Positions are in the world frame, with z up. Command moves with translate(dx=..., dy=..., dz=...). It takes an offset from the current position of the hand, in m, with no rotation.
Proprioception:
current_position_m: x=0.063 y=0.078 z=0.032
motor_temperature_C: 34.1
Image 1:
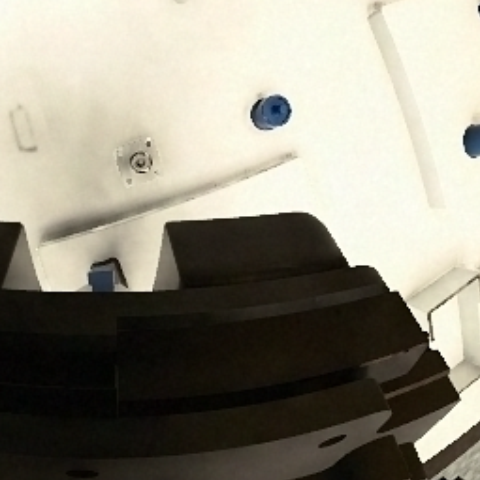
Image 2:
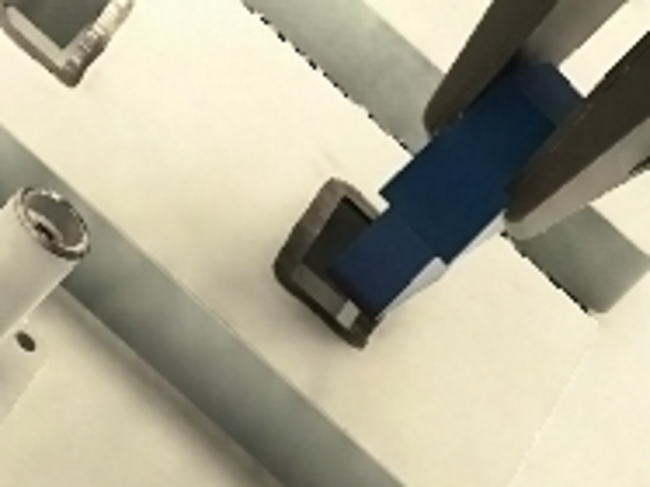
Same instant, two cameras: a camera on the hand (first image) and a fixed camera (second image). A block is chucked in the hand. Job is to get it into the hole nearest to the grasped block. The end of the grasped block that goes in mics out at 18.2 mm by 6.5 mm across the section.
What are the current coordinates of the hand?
x=0.063 y=0.078 z=0.032
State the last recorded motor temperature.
34.1 C
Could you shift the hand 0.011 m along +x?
translate(dx=0.011, dy=0.000, dz=0.000)
